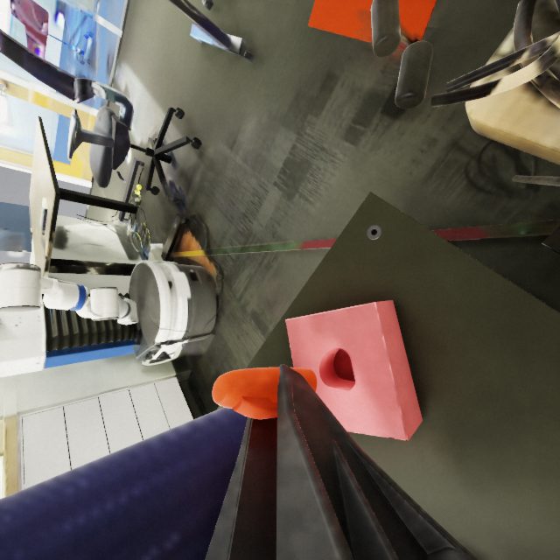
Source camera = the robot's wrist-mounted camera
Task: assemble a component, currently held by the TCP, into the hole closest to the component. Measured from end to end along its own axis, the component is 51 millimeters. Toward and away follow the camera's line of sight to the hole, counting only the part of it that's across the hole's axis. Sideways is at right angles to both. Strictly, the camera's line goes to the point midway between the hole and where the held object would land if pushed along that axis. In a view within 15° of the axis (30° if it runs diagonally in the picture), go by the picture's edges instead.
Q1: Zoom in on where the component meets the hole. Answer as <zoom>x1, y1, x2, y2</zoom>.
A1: <zoom>200, 300, 440, 540</zoom>
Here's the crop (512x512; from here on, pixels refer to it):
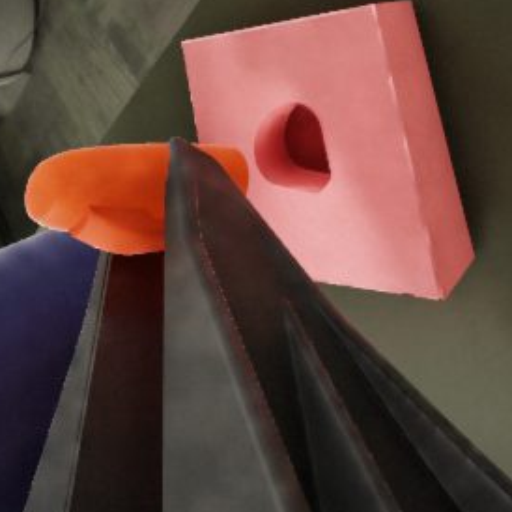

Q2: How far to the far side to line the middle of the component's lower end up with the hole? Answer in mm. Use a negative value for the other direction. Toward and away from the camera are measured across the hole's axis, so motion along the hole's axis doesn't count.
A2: -9.3

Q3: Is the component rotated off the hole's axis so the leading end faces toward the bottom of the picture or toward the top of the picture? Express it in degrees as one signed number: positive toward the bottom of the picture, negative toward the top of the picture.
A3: 15

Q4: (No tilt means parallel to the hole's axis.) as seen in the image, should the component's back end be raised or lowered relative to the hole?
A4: it should be lowered.

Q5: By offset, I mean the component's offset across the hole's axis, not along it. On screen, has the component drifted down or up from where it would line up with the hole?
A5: Down

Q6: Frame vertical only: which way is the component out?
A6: Toward the bottom

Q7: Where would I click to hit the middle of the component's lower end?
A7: (219, 191)

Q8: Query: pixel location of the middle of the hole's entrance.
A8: (289, 147)

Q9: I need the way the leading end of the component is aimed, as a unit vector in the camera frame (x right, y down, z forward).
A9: [0.71, 0.27, 0.65]

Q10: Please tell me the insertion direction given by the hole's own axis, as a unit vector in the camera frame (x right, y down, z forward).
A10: [0.67, 0.02, 0.74]

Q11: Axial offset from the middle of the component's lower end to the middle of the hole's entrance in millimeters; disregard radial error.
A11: 22.1 mm

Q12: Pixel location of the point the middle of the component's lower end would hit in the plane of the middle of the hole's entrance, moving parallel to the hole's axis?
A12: (268, 168)

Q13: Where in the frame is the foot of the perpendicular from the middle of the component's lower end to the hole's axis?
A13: (241, 169)

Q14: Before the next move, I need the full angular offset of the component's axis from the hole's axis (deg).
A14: 15
